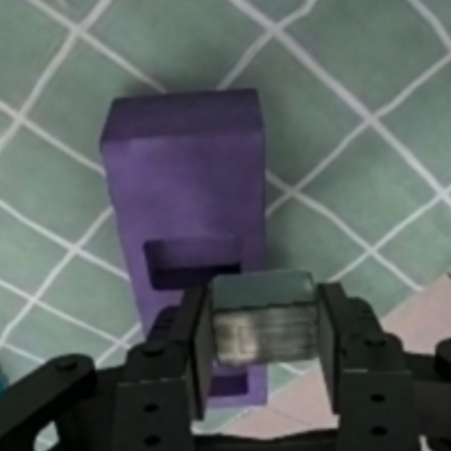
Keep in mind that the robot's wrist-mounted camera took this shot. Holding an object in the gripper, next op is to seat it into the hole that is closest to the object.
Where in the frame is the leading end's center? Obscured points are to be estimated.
(262, 299)
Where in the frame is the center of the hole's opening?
(194, 264)
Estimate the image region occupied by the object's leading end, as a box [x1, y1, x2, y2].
[209, 265, 311, 330]
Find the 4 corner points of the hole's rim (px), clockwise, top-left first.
(141, 240), (240, 233), (243, 285), (152, 291)
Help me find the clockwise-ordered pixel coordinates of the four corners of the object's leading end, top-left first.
(209, 273), (310, 265), (311, 322), (217, 330)
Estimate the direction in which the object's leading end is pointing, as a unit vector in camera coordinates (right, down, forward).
[-0.08, -0.53, 0.84]
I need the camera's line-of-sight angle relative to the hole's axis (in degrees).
43 deg
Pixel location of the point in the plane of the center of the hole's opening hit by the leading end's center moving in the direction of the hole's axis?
(257, 256)
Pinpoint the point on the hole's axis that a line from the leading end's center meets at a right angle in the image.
(194, 307)
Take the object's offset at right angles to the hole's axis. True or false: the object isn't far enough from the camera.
True
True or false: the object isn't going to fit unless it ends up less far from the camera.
False
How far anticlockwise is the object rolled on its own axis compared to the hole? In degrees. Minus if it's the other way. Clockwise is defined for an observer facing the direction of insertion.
+2
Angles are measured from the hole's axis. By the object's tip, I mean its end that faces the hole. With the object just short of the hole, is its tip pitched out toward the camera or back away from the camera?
Back away from the camera
